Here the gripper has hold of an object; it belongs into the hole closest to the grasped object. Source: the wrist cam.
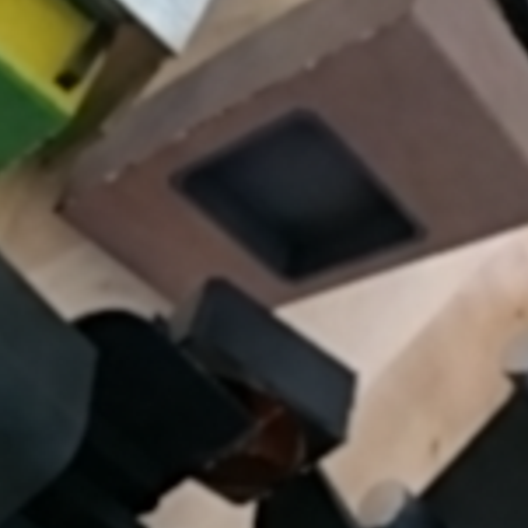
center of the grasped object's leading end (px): [238, 367]
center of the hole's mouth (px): [296, 206]
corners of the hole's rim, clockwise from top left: [172, 181], [306, 113], [422, 234], [288, 282]
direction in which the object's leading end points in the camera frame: [0.16, -0.73, 0.67]
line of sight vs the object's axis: 48 deg
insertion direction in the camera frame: [0.20, -0.85, 0.50]
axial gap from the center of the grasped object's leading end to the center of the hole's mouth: 38.1 mm
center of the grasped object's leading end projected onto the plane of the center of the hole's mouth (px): [277, 241]
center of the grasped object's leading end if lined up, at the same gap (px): [257, 337]

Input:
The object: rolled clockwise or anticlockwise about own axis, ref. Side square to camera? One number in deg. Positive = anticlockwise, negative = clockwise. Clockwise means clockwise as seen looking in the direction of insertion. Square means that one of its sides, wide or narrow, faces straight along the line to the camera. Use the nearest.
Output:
-24

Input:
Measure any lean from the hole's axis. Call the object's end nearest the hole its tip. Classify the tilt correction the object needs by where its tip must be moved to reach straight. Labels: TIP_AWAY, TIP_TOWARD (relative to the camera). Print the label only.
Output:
TIP_TOWARD

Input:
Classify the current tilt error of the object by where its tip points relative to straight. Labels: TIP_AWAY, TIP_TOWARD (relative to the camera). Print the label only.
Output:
TIP_AWAY

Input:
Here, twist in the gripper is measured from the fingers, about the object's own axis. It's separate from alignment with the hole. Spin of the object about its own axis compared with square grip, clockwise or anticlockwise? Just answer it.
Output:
anticlockwise

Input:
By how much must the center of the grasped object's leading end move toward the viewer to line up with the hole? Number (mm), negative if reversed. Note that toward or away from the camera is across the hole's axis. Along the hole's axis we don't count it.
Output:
14.9

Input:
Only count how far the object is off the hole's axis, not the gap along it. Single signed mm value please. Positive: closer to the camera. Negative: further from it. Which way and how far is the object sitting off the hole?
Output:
-14.9

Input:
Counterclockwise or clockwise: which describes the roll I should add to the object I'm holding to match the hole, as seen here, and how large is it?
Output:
Clockwise, 13°.

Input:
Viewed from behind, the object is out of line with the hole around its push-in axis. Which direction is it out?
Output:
Counterclockwise

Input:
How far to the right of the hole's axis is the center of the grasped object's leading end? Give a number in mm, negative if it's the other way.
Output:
-2.0
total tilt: 12 deg
